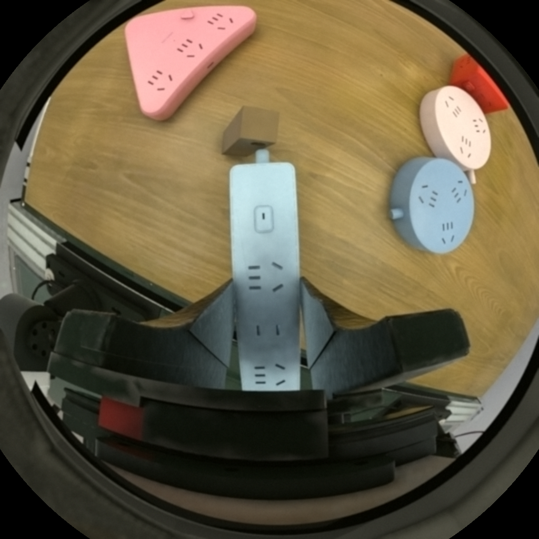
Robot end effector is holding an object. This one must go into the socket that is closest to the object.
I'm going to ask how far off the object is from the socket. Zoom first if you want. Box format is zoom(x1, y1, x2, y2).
zoom(220, 120, 320, 220)
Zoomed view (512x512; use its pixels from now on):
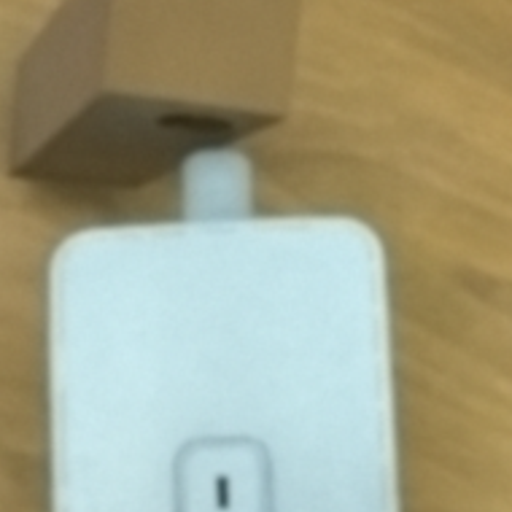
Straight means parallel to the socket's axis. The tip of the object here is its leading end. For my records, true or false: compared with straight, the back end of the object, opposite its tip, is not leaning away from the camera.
True
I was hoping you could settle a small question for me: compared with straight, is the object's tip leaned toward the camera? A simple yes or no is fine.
No
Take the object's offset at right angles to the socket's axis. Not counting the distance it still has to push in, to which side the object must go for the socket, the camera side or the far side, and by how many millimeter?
To the camera side, 9 mm.
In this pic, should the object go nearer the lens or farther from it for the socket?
Nearer
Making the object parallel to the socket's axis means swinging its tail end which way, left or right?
Left
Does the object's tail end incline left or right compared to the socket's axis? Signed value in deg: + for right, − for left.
6
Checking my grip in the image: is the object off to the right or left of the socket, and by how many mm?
Right, 3 mm
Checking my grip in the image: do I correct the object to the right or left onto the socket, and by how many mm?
Left, 3 mm
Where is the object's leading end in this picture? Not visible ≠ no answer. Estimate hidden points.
(215, 161)
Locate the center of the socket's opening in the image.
(194, 123)
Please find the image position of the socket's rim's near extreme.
(194, 114)
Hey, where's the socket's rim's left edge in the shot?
(154, 120)
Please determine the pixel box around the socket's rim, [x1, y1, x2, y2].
[154, 114, 234, 131]
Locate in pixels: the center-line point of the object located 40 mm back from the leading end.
(225, 431)
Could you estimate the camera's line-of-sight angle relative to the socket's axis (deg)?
77°
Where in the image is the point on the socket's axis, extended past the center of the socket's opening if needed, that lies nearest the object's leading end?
(192, 148)
